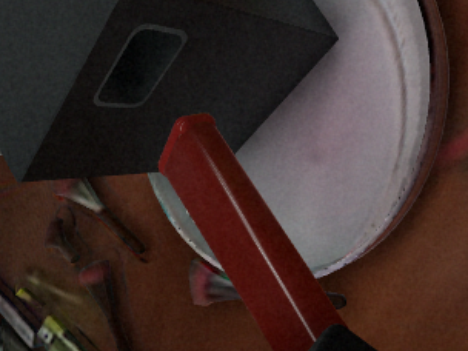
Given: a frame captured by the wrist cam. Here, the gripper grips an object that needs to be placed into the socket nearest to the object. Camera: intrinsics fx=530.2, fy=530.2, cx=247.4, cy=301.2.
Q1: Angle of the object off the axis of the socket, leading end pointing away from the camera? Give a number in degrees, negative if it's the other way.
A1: 3
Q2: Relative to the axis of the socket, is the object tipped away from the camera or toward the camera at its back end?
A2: Toward
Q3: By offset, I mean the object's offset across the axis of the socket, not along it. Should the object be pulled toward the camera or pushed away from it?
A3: pulled
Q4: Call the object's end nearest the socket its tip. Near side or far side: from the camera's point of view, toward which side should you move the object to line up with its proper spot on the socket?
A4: Near side
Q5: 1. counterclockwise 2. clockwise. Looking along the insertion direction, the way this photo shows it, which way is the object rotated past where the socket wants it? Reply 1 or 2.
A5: 1
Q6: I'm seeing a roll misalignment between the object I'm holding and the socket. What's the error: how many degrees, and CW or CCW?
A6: 14° CCW
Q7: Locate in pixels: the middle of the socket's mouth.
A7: (139, 69)
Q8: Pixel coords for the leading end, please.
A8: (180, 137)
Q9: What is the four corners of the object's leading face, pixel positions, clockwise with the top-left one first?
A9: (174, 113), (210, 107), (186, 158), (152, 165)
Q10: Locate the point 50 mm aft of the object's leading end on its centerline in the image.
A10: (297, 320)
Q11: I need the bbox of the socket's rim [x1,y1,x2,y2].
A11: [94, 26, 186, 104]
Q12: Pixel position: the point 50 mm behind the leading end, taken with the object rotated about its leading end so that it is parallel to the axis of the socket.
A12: (294, 324)
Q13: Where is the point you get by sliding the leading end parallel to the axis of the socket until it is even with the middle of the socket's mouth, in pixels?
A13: (140, 72)
